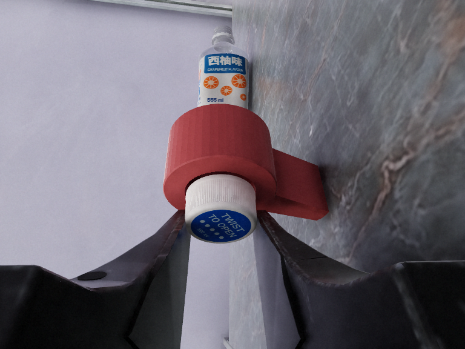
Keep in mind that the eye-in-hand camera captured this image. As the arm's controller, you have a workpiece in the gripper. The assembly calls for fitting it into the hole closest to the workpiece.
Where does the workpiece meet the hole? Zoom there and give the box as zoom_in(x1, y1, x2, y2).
zoom_in(160, 110, 300, 250)
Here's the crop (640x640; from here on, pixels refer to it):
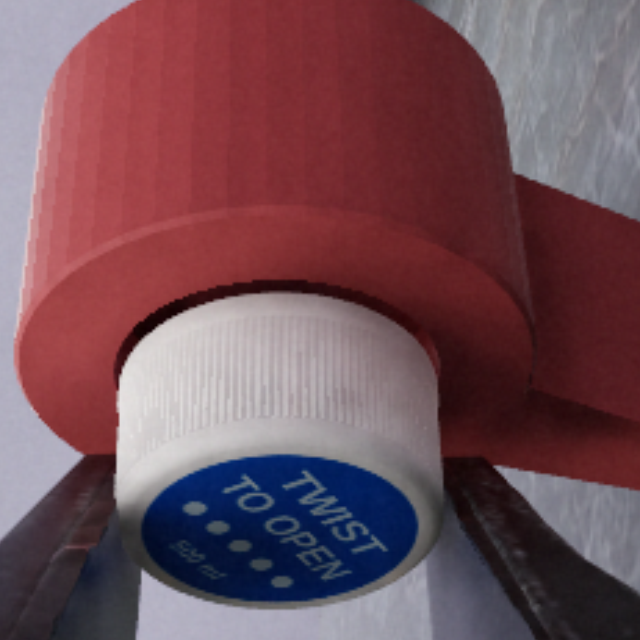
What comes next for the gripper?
Swing the workpiece's rear end 4.2 deg further from the camera, pivoting on its leading end. Then push it straight in.
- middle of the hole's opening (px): (277,378)
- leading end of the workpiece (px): (278,394)
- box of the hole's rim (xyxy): [114, 280, 439, 459]
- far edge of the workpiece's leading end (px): (279,483)
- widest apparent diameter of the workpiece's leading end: 317 px
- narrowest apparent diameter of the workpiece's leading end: 191 px
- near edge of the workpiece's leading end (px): (277,290)
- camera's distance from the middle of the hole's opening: 14.3 cm
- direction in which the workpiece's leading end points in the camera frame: [-0.03, -0.76, 0.65]
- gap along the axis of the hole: 2 mm
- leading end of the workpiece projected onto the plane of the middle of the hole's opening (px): (278,377)
